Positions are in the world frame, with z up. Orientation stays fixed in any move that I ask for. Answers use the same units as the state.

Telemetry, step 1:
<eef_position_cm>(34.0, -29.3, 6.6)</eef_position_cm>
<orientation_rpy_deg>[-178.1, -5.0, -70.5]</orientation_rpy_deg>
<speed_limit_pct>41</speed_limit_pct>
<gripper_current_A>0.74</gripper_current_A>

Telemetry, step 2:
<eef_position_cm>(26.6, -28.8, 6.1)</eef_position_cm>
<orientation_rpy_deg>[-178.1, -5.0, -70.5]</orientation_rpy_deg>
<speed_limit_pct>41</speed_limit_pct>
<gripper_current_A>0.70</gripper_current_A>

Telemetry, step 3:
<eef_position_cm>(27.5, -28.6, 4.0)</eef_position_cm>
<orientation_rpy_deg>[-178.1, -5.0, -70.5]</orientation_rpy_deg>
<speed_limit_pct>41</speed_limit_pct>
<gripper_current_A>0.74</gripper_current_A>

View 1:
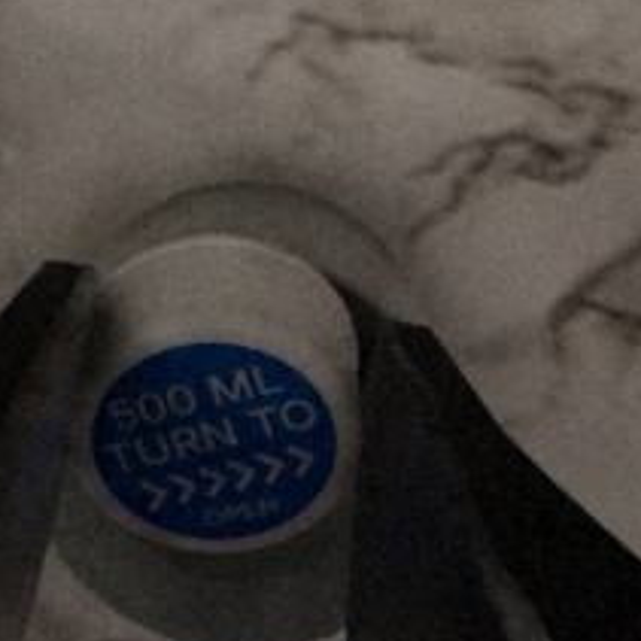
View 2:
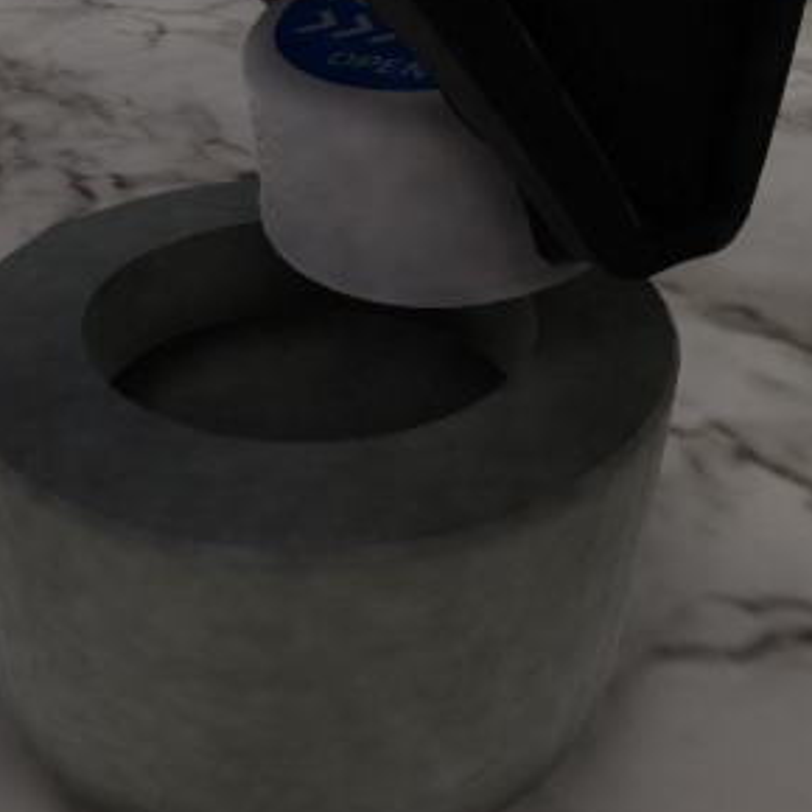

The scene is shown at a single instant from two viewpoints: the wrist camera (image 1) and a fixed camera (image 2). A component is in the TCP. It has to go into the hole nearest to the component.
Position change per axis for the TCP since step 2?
(0.9, 0.2, -2.1)

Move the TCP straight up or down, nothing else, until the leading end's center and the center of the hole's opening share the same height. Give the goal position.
(27.5, -28.6, 3.5)
